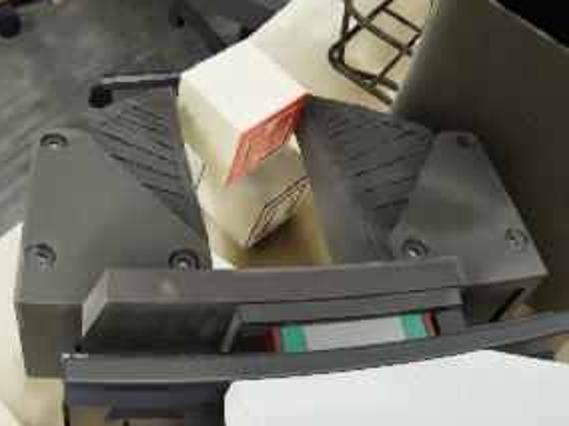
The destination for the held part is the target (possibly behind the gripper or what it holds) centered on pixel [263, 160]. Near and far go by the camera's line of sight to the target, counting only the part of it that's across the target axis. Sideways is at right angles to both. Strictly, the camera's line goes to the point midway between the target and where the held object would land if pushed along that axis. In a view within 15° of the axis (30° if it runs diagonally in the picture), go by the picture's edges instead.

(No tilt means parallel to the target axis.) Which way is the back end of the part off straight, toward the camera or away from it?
Toward the camera, by 4°.

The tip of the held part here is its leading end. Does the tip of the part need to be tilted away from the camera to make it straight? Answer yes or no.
no

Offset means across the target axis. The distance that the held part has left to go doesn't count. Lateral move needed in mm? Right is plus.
14.2 mm

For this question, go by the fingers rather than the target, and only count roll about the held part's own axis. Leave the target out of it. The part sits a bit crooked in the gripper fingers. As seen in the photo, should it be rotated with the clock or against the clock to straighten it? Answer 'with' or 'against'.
with

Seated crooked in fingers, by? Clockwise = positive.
-35°
